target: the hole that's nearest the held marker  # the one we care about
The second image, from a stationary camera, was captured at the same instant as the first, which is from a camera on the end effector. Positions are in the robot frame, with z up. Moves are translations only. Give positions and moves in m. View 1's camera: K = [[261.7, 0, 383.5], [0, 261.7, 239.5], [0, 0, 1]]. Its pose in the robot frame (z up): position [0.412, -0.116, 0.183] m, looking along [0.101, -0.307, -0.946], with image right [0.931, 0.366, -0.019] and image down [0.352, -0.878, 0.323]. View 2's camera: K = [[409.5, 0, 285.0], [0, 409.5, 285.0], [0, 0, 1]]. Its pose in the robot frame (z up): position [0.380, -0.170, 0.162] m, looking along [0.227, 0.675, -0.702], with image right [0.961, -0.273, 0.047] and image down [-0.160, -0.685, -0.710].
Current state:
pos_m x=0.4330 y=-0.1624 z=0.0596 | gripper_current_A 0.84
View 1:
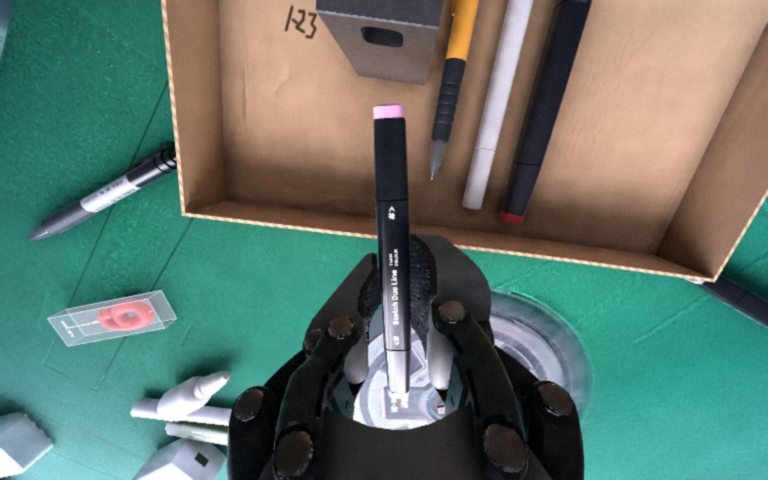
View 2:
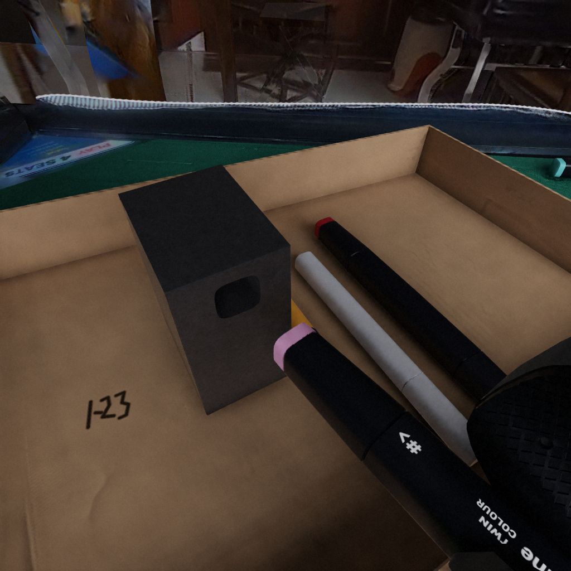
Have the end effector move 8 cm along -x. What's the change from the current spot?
x=-0.0800 y=0.0000 z=0.0000
